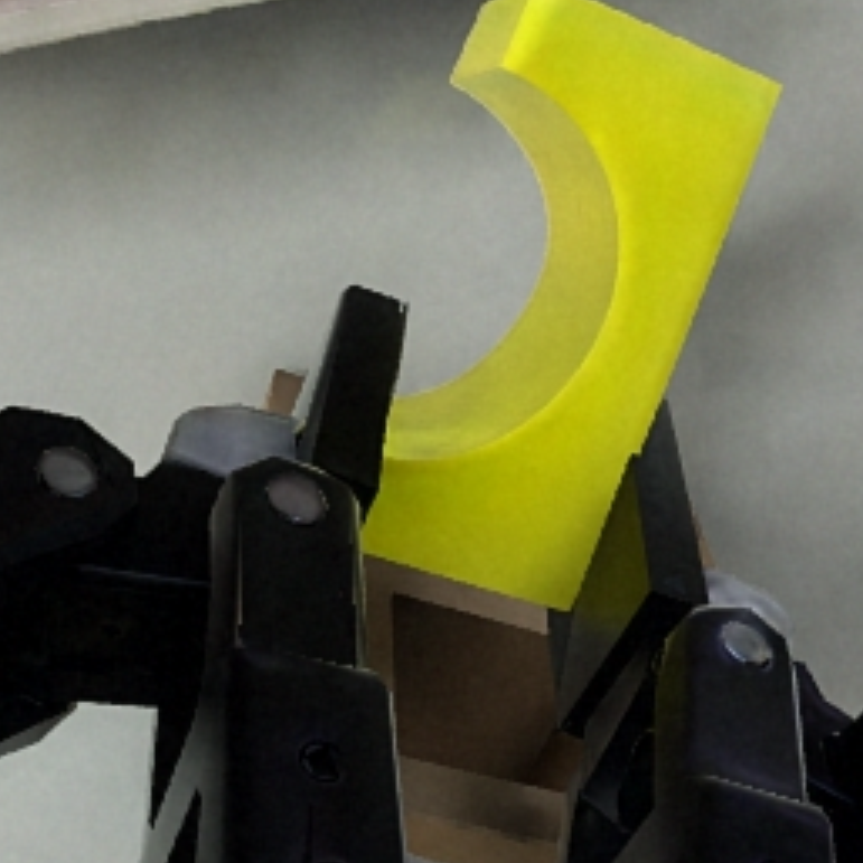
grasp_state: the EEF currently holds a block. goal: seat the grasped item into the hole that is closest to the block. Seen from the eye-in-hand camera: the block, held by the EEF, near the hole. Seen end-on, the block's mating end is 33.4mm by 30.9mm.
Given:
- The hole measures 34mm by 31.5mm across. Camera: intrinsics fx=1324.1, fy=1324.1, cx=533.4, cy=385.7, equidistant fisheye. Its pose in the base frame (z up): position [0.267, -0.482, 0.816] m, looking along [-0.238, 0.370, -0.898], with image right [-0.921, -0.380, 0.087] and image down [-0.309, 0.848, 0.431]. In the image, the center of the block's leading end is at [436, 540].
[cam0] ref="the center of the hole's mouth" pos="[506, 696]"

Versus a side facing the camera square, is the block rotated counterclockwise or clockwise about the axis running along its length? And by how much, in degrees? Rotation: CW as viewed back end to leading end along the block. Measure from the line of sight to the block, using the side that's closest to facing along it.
14° counterclockwise

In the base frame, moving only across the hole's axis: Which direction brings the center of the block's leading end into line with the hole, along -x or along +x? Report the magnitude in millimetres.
18.1 mm -x

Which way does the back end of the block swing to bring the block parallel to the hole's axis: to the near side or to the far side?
near side

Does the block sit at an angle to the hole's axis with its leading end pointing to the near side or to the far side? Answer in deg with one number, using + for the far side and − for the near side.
-17

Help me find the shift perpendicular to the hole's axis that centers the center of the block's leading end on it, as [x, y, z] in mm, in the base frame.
[-18.1, 0.0, -4.7]

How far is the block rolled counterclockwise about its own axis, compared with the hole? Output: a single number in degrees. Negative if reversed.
0

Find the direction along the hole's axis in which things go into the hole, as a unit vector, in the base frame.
[0.00, 1.00, 0.00]

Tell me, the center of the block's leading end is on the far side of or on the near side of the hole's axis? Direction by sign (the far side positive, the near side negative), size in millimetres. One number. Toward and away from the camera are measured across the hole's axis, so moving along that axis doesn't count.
-9.8

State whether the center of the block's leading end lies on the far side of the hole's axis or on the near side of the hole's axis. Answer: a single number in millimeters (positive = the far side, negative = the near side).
-9.8
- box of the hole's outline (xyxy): [391, 597, 616, 801]
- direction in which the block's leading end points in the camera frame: [-0.37, 0.93, 0.08]
